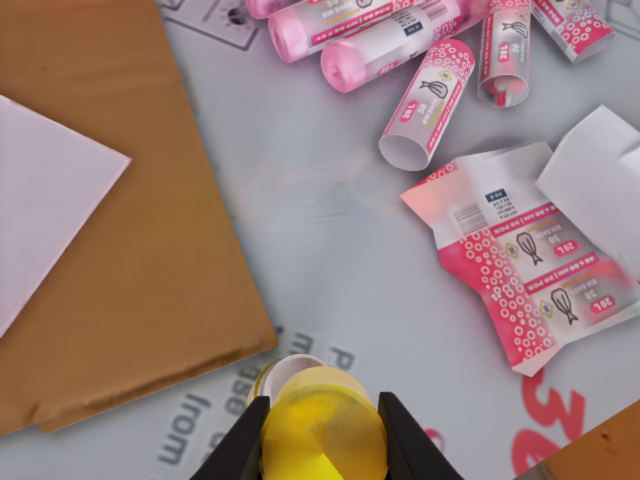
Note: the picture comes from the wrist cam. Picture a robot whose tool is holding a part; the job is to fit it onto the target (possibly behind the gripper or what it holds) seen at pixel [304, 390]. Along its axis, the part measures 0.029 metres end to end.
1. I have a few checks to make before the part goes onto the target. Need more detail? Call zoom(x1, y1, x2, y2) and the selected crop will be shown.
zoom(240, 290, 430, 480)
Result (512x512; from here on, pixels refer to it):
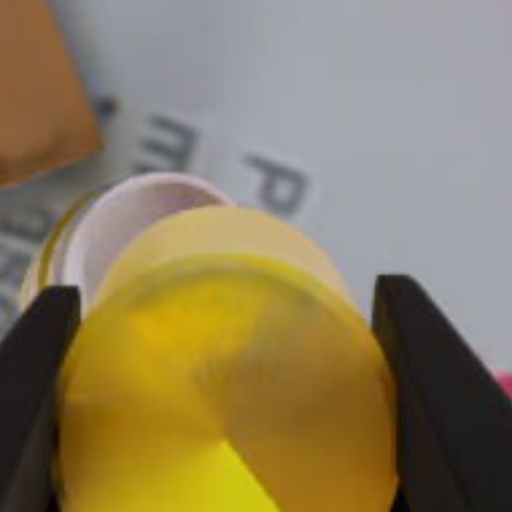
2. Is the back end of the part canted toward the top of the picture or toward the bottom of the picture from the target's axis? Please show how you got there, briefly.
Leading end at (221, 345)
20 mm back along its center line: (224, 404)
If it were straight, that would be at (266, 344)
The difference has a component of 60.0 px toward the bottom of the picture
At about 13.6 px/mm, that's 60.0 / 13.6 = 4.4 mm
Its back end leans asin(4.4 / 20) = 13° that way, so its leading end points toward the top of the picture
Final answer: down
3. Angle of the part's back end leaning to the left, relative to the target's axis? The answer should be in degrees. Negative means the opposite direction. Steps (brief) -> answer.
Leading end at (221, 345)
20 mm back along its center line: (224, 404)
If it were straight, that would be at (266, 344)
The difference has a component of 40.7 px to the left
At about 12.38 px/mm, that's 40.7 / 12.38 = 3.3 mm
Its back end leans asin(3.3 / 20) = 9° that way, so its leading end points to the right
Final answer: 9
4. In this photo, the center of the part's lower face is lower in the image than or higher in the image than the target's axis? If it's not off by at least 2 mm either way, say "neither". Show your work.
Leading end at (221, 345), target at (172, 270)
Gap along the axis ≈ 7.2 mm
Pushed straight on, it lands at (209, 346)
Its miss has a component of 75.1 px toward the bottom of the picture
Scale that way ≈ 10.55 px/mm
Offset = 75.1 / 10.55 = 7.1 mm
Final answer: lower
